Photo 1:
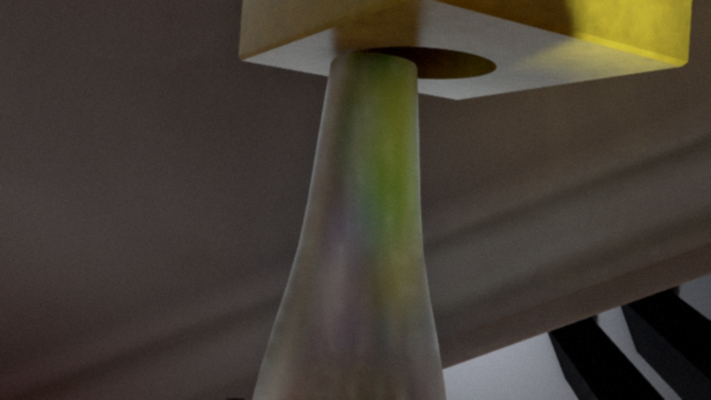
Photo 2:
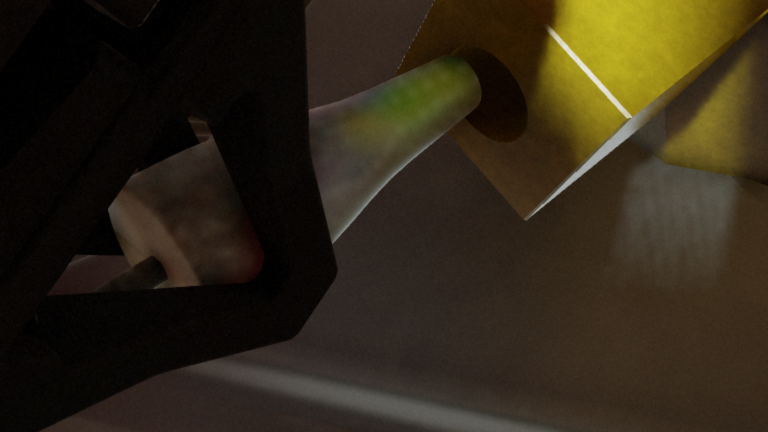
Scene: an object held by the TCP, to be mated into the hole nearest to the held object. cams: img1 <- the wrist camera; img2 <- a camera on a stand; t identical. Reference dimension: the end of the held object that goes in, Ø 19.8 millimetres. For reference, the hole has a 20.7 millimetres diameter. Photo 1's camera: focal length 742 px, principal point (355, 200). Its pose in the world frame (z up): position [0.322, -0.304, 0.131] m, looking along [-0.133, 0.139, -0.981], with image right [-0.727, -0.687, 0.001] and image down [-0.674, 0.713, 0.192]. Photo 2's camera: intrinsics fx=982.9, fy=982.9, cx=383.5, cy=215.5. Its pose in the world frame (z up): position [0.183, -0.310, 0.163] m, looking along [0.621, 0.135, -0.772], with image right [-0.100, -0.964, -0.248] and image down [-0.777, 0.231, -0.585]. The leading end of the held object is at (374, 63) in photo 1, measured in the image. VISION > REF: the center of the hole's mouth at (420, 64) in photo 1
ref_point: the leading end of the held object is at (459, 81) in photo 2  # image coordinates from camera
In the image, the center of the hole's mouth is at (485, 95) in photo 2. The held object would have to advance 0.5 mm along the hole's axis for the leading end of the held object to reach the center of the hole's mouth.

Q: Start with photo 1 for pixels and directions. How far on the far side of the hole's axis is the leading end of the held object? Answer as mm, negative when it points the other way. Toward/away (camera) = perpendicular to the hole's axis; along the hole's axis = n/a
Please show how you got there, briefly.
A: Photo 1: leading end at (374, 63), hole at (420, 64)
Photo 2: leading end at (459, 81), hole at (485, 95)
Let g be the gap along the axis, d the offset away from photo 1's camera, and s the offset to the right in photo 1
s ≈ -6.3 mm
In photo 1 it looks 0.3 mm out along the axis: 0.98 g + 0.2 d + 0.01 s = 0.3
In photo 2 it looks -5.0 mm across the axis (down is positive): 0.71 d + 0.7 s = -5.0
Solving: g = 0.5 mm, d = -0.8 mm
So: -0.8

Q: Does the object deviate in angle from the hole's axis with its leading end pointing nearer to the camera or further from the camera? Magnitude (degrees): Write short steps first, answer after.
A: Leading end at (374, 63)
30 mm back along its center line: (358, 283)
If it were straight, that would be at (358, 282)
The difference has a component of 1.1 px nearer to the camera
At about 0.71 px/mm, that's 1.1 / 0.71 = 1.5 mm
Its tail end leans asin(1.5 / 30) = 3° that way, so its leading end points further from the camera
So: Further, 3°

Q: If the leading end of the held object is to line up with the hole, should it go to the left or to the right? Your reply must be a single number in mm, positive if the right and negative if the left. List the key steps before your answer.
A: Leading end at (374, 63), hole at (420, 64)
Gap along the axis ≈ 0.5 mm
Pushed straight in, it lands at (374, 60)
Its miss has a component of 46.0 px to the left
Scale that way ≈ 7.28 px/mm
Offset = 46.0 / 7.28 = 6.3 mm
So: 6.3

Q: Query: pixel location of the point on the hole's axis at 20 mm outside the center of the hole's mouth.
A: (410, 209)

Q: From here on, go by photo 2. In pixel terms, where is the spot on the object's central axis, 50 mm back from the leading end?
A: (255, 208)

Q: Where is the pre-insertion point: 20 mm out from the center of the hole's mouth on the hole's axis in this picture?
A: (411, 147)

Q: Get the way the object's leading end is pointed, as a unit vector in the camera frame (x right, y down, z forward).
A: [0.73, -0.49, 0.48]

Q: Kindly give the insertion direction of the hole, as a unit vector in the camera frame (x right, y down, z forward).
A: [0.72, -0.53, 0.44]

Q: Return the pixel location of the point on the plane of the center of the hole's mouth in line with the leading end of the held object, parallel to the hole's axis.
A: (461, 80)
